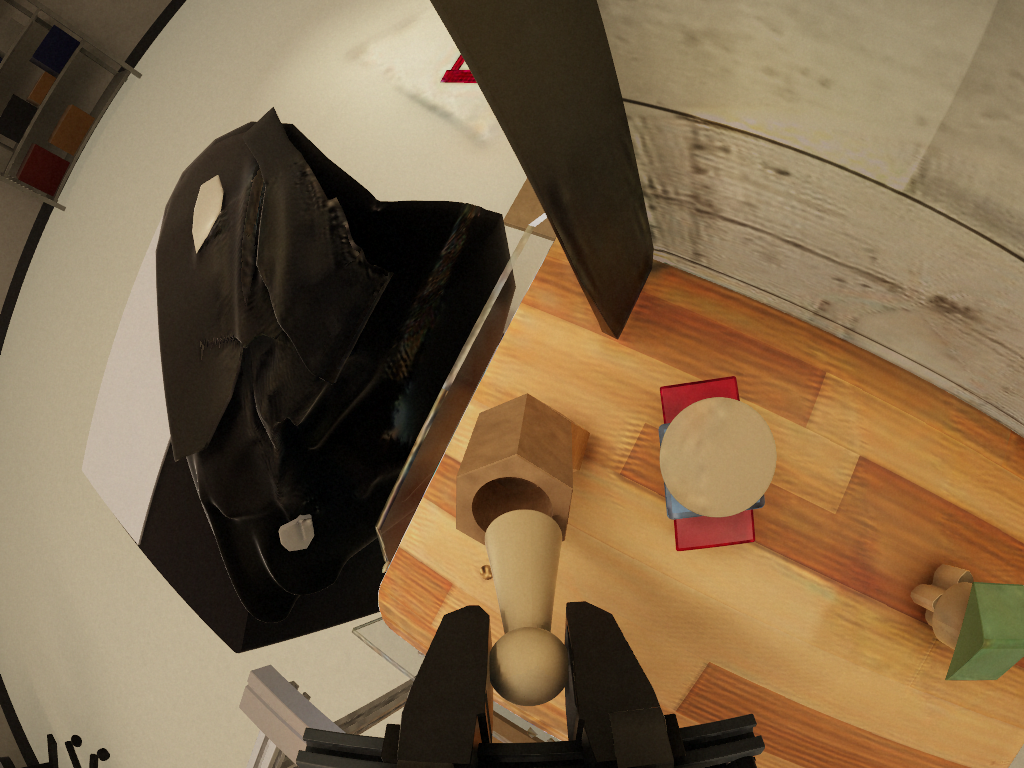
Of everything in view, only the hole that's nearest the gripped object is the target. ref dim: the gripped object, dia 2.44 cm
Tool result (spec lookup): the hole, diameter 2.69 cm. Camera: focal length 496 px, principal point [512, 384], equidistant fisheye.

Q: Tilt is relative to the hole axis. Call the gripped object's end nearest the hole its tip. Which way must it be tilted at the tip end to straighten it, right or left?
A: right
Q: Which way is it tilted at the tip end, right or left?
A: left
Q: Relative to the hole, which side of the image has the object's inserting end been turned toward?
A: Left
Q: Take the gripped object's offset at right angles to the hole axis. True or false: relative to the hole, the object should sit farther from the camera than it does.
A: False
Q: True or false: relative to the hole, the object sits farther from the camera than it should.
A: True
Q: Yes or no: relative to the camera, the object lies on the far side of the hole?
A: Yes
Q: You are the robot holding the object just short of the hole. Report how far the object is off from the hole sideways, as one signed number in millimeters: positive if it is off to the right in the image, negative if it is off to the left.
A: +4.9 mm
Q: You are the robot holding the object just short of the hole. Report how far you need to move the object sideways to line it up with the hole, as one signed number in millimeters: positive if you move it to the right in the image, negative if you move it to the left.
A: -4.9 mm
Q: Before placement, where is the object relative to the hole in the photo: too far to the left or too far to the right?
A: It's too far to the right.
